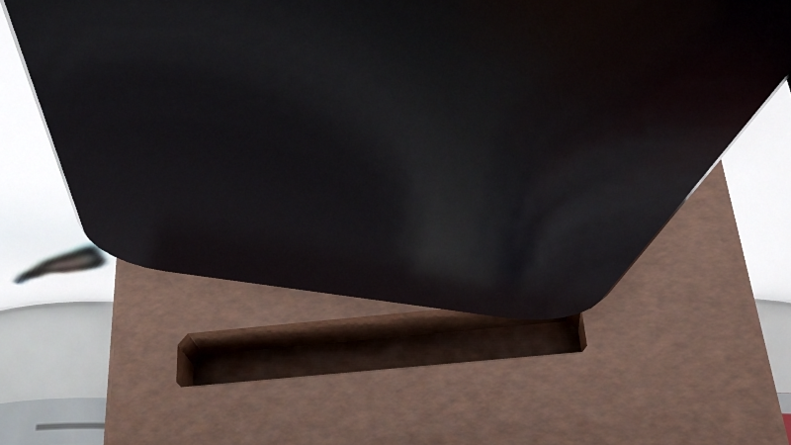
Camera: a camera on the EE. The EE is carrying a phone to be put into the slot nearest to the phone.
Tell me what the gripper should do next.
Swing the phone's back end 12 degrees to the left and 7 degrees further from the camera, pivoting on its leading end. Roll it 9 degrees anticlockwise, as seen from its back end. Move the phone 0.0020 m to the right and 0.0035 m further from the camera. Then guide it straight in.
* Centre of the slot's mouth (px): [374, 342]
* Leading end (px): [336, 269]
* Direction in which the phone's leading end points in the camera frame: [-0.05, 0.39, 0.92]
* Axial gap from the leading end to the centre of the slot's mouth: 0.0391 m
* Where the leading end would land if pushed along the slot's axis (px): [369, 362]
